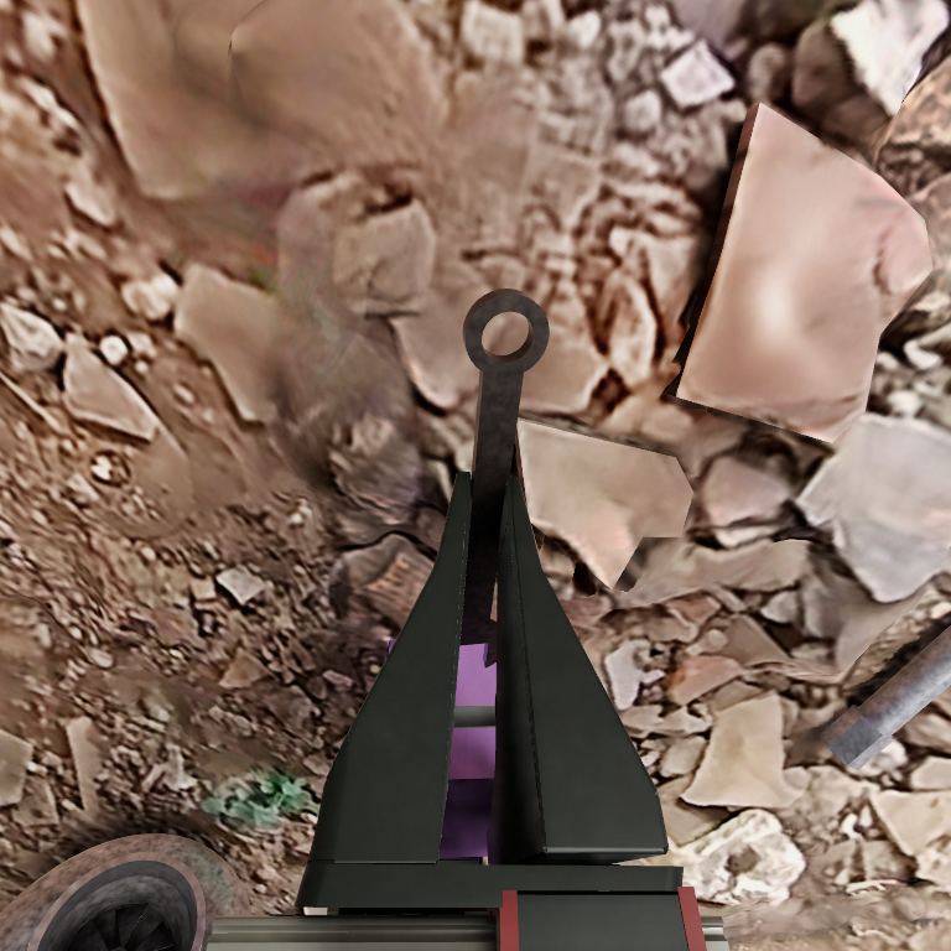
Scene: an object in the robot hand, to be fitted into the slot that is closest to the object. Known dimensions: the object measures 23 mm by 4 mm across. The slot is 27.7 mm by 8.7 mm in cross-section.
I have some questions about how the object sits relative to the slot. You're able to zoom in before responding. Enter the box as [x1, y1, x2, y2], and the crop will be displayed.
[270, 400, 630, 760]
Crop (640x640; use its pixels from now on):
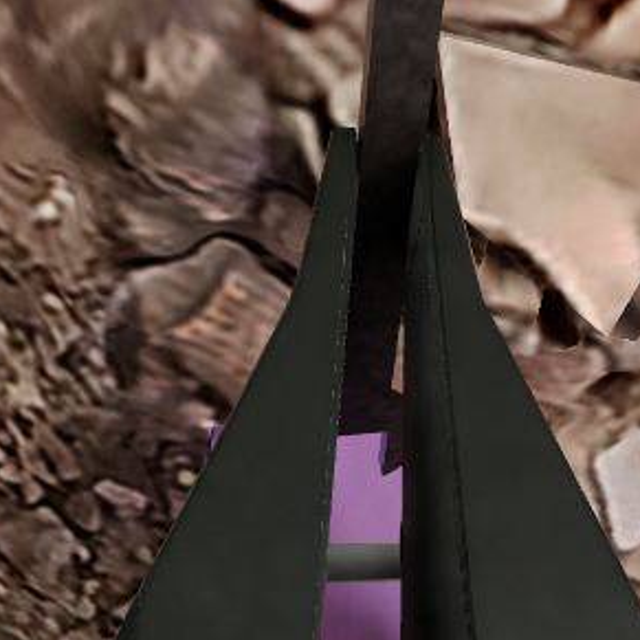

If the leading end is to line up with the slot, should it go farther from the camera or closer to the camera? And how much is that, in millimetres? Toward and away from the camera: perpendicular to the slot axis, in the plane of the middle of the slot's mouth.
closer, 0.2 mm

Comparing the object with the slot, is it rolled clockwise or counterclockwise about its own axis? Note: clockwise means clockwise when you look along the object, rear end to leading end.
counterclockwise

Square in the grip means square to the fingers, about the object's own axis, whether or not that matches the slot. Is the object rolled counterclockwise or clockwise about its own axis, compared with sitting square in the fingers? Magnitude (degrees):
counterclockwise, 8 deg

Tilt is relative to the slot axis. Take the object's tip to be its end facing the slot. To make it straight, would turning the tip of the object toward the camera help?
Yes

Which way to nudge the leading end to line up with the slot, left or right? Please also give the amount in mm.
left, 2.4 mm

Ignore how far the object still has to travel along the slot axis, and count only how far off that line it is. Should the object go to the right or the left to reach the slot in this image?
The left

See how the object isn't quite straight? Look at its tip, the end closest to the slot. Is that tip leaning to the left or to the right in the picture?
Left

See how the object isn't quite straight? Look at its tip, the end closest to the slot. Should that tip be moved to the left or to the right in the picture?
Right
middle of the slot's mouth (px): (339, 562)
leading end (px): (354, 470)
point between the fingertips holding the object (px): (381, 183)
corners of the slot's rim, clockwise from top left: (270, 547), (407, 544), (411, 578), (268, 582)
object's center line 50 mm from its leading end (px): (375, 277)
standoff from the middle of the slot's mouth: 22.9 mm
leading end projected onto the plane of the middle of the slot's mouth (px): (351, 562)
